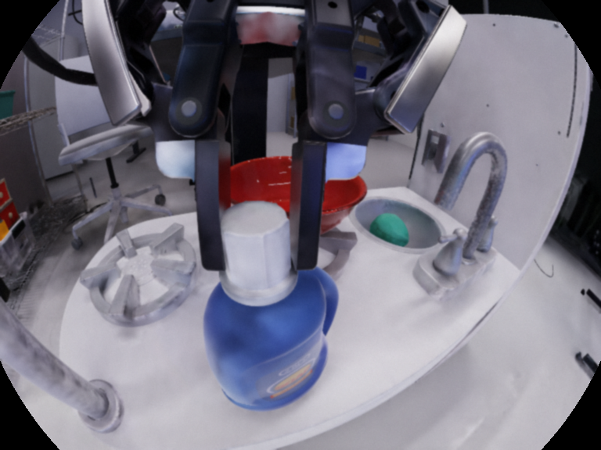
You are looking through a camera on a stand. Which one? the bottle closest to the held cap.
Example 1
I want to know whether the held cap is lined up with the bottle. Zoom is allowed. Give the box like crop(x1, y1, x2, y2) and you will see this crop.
crop(160, 190, 340, 370)
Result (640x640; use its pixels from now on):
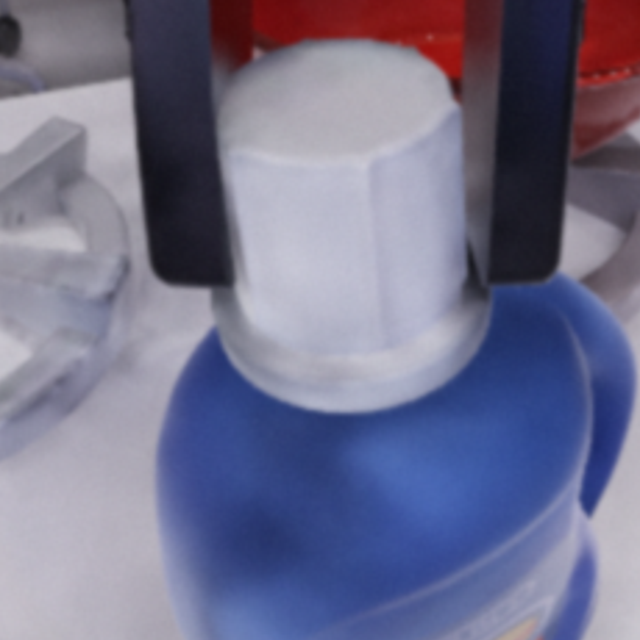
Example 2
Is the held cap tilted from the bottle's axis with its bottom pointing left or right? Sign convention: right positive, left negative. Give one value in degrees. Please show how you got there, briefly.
Bottom at (353, 306)
20 mm back along its center line: (334, 131)
If it were straight, that would be at (340, 131)
The difference has a component of 6.4 px left
At about 12.43 px/mm, that's 6.4 / 12.43 = 0.5 mm
Its top leans asin(0.5 / 20) = 1° that way, so its bottom points right
Final answer: 1
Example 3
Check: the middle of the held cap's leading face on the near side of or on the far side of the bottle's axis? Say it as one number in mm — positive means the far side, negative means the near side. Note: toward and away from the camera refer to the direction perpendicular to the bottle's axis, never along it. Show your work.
Bottom at (353, 306), bottle at (370, 321)
Gap along the axis ≈ 4.4 mm
Pushed straight on, it lands at (356, 337)
Its miss has a component of 15.1 px to the near side
Scale that way ≈ 7.28 px/mm
Offset = 15.1 / 7.28 = 2.1 mm
Final answer: -2.1
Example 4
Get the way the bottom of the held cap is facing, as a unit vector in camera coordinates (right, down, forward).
[-0.03, 0.84, 0.54]
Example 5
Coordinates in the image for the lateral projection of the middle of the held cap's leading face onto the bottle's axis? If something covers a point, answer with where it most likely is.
(368, 290)
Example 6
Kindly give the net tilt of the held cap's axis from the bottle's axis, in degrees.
1
